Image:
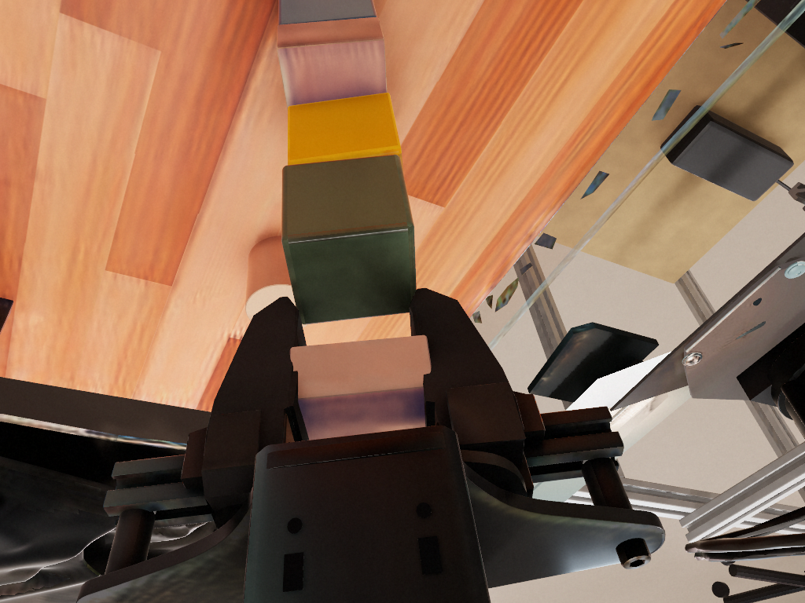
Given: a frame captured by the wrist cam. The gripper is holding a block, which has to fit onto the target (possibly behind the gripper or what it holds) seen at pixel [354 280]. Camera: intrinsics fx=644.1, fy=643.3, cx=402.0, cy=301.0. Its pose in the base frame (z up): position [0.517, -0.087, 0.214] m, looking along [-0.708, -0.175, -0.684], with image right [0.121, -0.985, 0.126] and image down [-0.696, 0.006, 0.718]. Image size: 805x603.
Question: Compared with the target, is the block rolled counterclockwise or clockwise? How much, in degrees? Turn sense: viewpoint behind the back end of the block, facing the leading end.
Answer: Clockwise, 1°
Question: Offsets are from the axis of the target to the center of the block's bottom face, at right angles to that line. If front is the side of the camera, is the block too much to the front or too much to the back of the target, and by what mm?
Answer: Too much to the back, 14.2 mm.
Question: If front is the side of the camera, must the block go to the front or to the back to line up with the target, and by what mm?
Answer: To the front, 14.2 mm.
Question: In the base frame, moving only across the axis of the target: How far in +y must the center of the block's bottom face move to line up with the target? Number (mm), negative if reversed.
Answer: 1.5
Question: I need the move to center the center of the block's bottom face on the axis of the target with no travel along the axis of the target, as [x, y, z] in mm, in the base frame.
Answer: [14.2, 1.5, 0.0]
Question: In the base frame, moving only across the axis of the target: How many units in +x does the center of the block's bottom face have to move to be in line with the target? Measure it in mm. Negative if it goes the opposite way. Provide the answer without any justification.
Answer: 14.2
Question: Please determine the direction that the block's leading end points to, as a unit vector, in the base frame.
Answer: [-0.01, -0.02, -1.00]
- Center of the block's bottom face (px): [362, 379]
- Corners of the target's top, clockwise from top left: [280, 240], [415, 225], [417, 314], [299, 328]
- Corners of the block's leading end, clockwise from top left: [289, 344], [426, 332], [425, 409], [306, 421]
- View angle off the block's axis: 53°
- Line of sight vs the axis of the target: 44°
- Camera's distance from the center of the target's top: 15.4 cm
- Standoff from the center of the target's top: 18.8 mm
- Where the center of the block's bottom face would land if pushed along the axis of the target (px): [356, 320]
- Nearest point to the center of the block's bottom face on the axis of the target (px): [360, 340]
